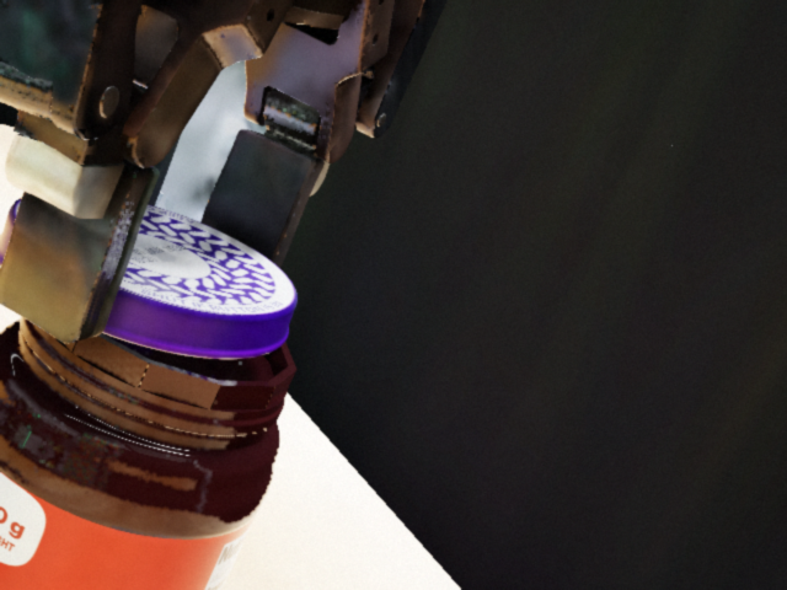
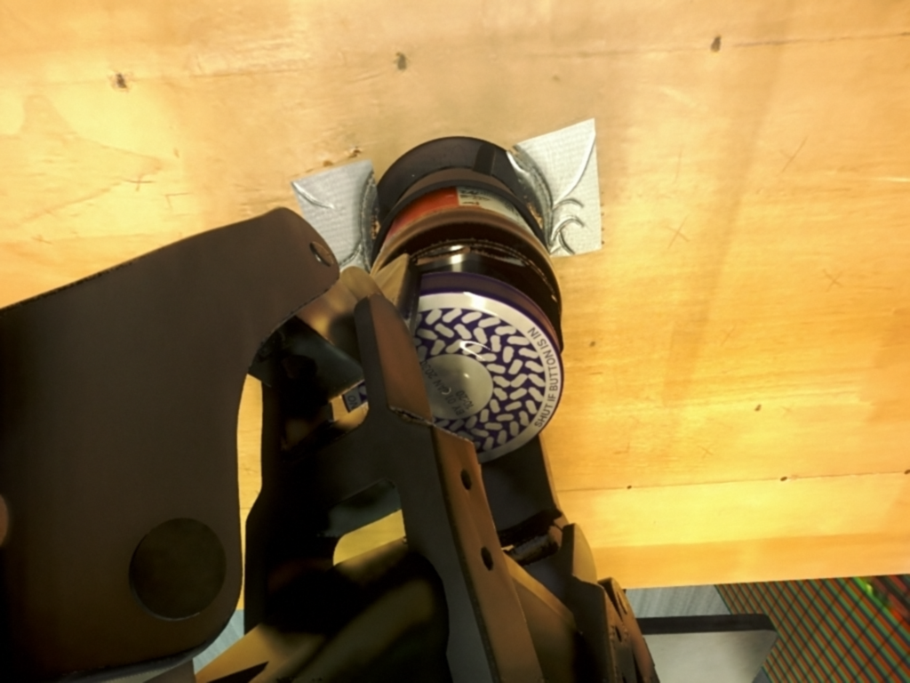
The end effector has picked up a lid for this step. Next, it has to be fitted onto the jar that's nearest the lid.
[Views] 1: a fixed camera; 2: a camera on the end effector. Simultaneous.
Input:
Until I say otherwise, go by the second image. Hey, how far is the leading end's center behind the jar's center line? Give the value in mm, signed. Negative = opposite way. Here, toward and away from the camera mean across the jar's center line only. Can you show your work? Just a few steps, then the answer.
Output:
The second image: leading end at (451, 371), jar at (467, 347)
The first image: leading end at (146, 288), jar at (174, 317)
Let g be the gap along the axis, d the offset away from the second image's camera, and s the offset to the right in the second image
s ≈ -5.3 mm
In the second image it looks 6.8 mm out along the axis: 0.49 g + 0.87 d + 0.04 s = 6.8
In the first image it looks 3.7 mm out along the axis: 0.94 g - 0.18 d - 0.29 s = 3.7
Solving: g = 3.5 mm, d = 6.1 mm
So: +6.1

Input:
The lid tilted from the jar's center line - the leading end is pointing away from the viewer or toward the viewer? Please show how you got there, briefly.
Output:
If it were straight, the lid would be seen about 32° from end-on
It's seen about 36° from end-on
Its tail end leans 36 - 32 = 4° away from the viewer, so its leading end points toward the viewer
So: toward

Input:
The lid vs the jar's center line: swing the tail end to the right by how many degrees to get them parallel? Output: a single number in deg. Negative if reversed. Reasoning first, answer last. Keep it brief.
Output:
Leading end at (451, 371)
10 mm back along its center line: (451, 392)
If it were straight, that would be at (452, 390)
The difference has a component of 0.8 px to the left
At about 3.5 px/mm, that's 0.8 / 3.5 = 0.2 mm
Its tail end leans asin(0.2 / 10) = 1° that way, so its leading end points to the right
So: +1
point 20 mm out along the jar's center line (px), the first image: (208, 237)
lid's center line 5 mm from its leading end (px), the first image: (153, 267)
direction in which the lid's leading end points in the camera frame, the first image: [-0.36, 0.89, 0.27]
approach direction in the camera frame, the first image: [-0.42, 0.87, 0.25]
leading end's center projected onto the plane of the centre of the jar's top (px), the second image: (451, 365)
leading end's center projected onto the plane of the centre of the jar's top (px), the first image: (141, 301)

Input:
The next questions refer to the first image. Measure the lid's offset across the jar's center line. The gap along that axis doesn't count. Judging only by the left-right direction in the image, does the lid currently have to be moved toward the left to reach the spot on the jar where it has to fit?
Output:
No

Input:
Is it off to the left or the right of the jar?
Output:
left
